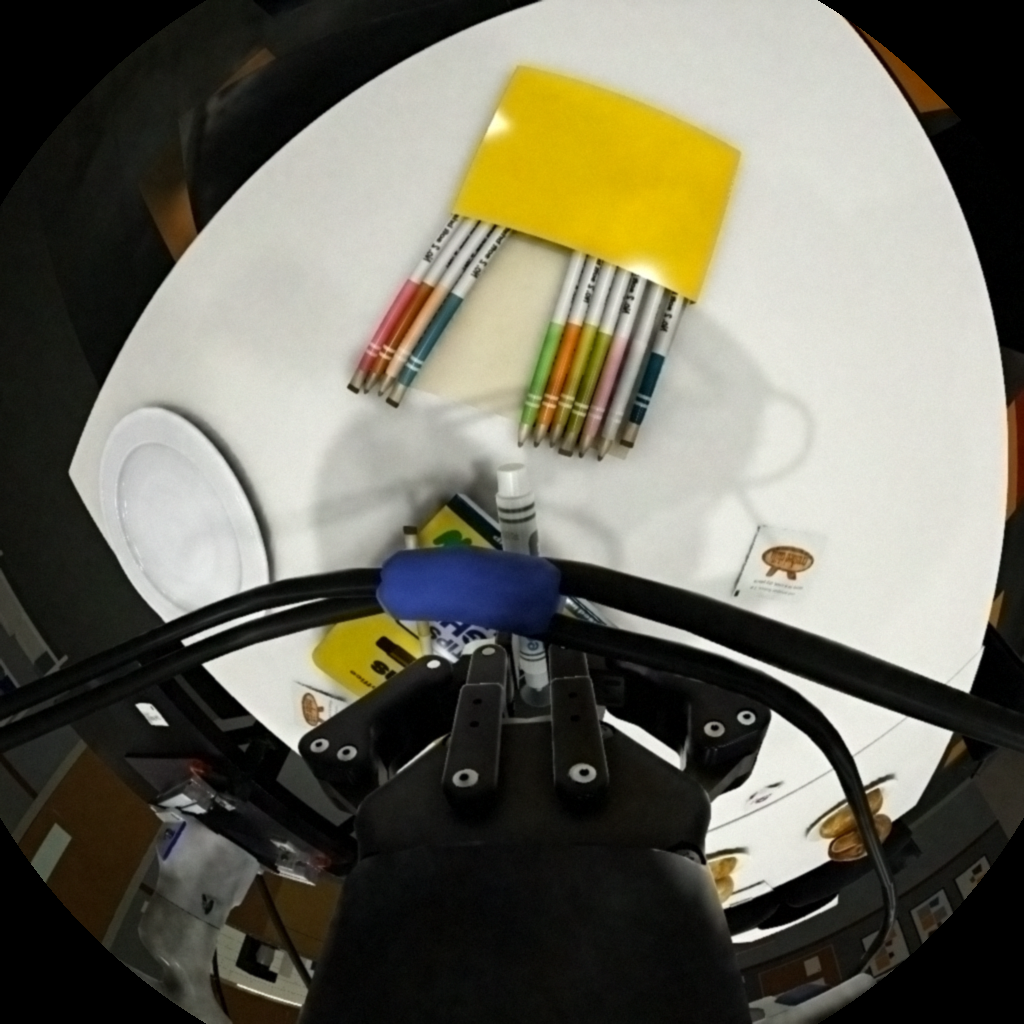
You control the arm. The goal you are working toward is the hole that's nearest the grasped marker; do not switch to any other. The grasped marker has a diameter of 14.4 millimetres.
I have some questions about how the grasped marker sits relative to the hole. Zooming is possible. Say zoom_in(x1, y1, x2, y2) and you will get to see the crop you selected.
zoom_in(480, 630, 580, 730)
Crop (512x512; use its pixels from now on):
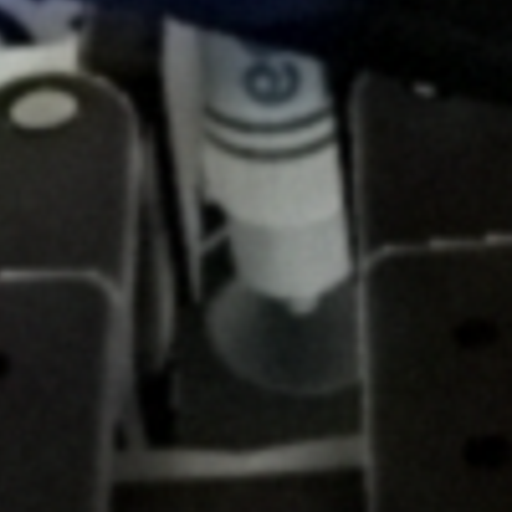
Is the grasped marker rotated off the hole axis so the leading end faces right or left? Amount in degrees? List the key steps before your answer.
Leading end at (302, 308)
30 mm back along its center line: (273, 80)
If it were straight, that would be at (321, 77)
The difference has a component of 47.4 px left
At about 11.47 px/mm, that's 47.4 / 11.47 = 4.1 mm
Its tail end leans asin(4.1 / 30) = 8° that way, so its leading end points right
Answer: Right, 8 degrees
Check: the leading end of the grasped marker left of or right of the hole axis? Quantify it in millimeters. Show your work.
Leading end at (302, 308), hole at (302, 322)
Gap along the axis ≈ 1.3 mm
Pushed straight in, it lands at (301, 317)
Its miss has a component of 1.4 px left
Scale that way ≈ 10.43 px/mm
Offset = 1.4 / 10.43 = 0.1 mm
Answer: Left, 0.1 mm
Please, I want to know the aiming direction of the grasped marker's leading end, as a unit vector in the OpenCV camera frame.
[0.12, 0.92, 0.38]
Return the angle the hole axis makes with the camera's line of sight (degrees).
43 degrees
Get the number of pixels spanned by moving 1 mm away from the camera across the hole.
7.5
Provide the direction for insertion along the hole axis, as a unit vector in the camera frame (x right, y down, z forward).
[-0.02, 0.92, 0.38]
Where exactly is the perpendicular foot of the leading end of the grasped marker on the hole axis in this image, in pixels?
(303, 313)
